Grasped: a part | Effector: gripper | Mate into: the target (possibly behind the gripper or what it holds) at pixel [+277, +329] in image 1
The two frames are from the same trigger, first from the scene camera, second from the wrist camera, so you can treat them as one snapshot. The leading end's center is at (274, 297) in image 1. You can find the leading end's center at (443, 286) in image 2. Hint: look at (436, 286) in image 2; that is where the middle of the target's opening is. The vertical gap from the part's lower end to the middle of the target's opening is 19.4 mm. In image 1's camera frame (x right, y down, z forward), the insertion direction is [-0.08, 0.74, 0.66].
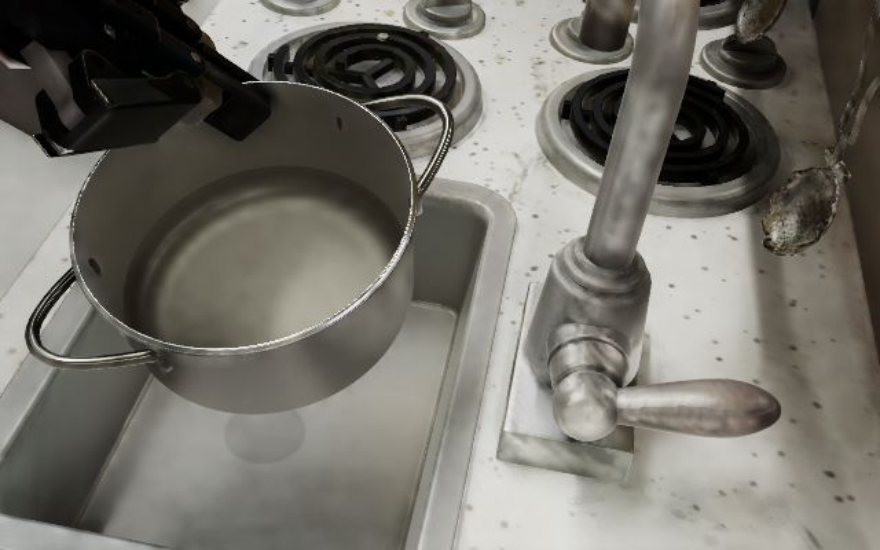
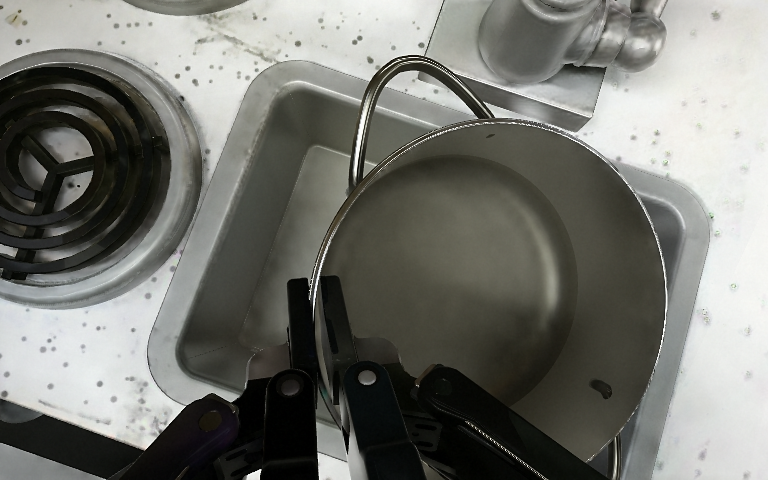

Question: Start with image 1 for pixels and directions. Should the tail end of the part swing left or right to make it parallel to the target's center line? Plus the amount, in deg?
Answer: 9.6° right
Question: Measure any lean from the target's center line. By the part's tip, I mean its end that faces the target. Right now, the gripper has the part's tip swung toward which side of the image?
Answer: Right
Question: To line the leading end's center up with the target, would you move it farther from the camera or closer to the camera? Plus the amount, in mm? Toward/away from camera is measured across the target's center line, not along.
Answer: 1 mm farther
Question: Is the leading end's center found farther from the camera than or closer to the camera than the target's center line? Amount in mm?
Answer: 1 mm closer
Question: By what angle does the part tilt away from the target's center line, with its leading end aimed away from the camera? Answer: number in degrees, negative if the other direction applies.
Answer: 11.7
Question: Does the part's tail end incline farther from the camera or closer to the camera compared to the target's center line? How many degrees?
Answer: 11.7° closer
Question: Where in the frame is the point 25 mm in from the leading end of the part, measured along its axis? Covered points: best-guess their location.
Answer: (262, 262)
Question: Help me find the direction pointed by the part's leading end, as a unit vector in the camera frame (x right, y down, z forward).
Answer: [0.06, 0.58, 0.81]
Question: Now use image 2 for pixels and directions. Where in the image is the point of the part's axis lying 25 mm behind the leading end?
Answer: (463, 295)
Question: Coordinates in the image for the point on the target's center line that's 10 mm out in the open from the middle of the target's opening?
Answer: (439, 285)
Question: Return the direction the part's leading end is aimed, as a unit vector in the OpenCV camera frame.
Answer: [-0.21, -0.05, 0.98]
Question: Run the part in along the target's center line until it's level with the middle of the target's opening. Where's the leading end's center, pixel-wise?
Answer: (438, 287)
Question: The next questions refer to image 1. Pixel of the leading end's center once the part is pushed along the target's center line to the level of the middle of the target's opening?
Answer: (276, 330)
